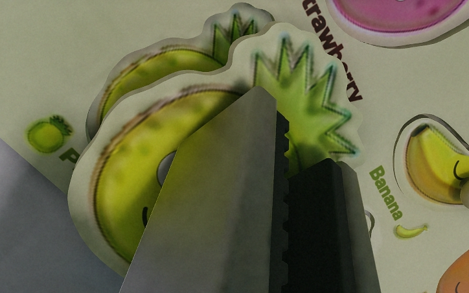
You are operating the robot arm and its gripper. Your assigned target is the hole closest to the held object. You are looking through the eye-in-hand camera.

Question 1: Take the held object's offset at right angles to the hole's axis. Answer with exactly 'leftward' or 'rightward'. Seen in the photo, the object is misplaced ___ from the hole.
rightward
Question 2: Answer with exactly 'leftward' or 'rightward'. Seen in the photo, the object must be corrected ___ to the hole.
leftward
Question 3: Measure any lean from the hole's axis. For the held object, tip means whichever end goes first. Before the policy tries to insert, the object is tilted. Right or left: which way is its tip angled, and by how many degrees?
Left, 5 degrees
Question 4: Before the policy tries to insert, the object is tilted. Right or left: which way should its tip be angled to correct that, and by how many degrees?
Right, 5 degrees
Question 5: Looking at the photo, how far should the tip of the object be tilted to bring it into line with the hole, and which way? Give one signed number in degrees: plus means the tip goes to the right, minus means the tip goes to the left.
5°
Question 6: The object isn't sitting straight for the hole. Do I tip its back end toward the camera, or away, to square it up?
Away
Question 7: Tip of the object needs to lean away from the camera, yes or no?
No
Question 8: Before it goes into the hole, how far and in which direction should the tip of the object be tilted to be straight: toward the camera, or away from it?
3° toward the camera
